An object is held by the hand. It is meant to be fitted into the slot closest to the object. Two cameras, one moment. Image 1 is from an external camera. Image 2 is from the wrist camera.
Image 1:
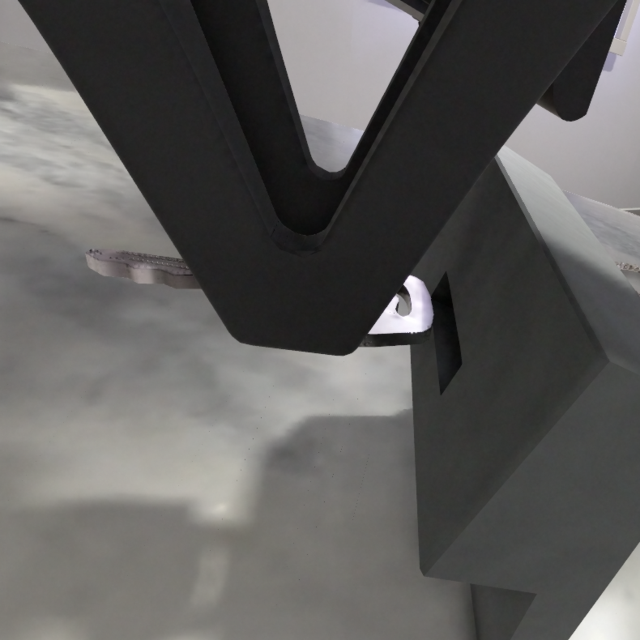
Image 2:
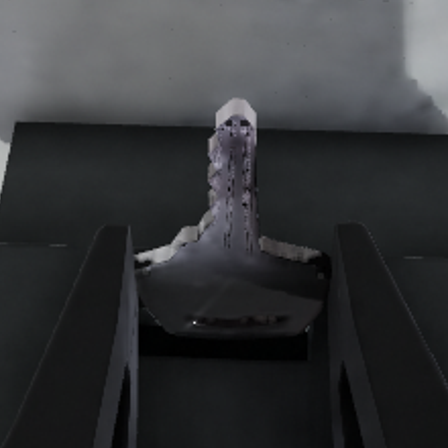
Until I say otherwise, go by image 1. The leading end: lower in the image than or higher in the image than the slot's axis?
higher

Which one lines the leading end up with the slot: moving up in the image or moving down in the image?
down

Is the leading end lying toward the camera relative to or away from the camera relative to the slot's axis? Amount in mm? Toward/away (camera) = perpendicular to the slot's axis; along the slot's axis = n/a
away, 3 mm

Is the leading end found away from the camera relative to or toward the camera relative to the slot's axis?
away

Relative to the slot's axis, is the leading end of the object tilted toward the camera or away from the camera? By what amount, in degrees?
toward, 9 degrees

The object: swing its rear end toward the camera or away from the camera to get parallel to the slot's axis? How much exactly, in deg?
toward, 9 degrees

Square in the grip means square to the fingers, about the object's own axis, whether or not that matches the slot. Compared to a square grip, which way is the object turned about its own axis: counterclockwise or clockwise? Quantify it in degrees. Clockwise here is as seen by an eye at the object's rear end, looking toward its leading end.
clockwise, 2 degrees

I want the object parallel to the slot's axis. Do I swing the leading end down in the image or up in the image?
down

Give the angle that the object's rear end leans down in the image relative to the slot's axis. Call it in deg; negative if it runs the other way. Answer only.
15

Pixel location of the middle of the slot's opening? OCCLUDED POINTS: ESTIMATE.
(444, 325)

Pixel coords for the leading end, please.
(432, 311)

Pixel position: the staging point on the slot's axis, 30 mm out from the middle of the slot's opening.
(238, 237)

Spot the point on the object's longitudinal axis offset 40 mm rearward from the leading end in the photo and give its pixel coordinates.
(139, 264)

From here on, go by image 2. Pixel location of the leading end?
(232, 332)

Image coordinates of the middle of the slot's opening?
(209, 334)

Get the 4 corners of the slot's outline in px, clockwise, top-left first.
(109, 306), (312, 314), (312, 362), (105, 354)

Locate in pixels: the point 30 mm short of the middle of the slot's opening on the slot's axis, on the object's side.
(199, 282)

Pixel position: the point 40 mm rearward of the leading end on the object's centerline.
(236, 146)

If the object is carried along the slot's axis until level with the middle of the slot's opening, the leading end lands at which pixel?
(232, 335)

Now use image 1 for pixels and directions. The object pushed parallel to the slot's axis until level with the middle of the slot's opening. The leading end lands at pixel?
(442, 315)

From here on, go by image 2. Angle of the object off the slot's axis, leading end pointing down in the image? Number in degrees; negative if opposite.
17

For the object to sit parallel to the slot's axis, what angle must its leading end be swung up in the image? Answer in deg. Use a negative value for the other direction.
17
